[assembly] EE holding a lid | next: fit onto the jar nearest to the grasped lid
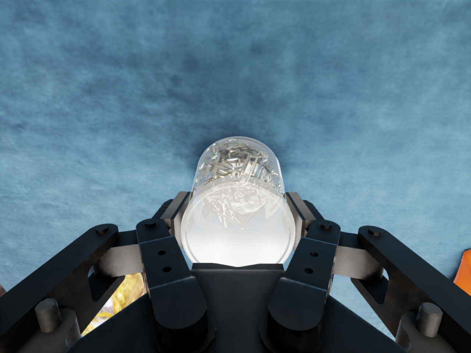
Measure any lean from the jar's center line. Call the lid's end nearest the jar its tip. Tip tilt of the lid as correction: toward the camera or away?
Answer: As correction, the tip should be tilted 18° toward the camera.

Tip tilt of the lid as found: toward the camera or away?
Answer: As found, the tip is tilted 18° away from the camera.

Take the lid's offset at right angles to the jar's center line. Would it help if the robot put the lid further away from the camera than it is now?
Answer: No

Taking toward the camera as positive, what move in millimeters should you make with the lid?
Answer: 3 mm

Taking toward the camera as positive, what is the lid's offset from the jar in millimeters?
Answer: -3 mm
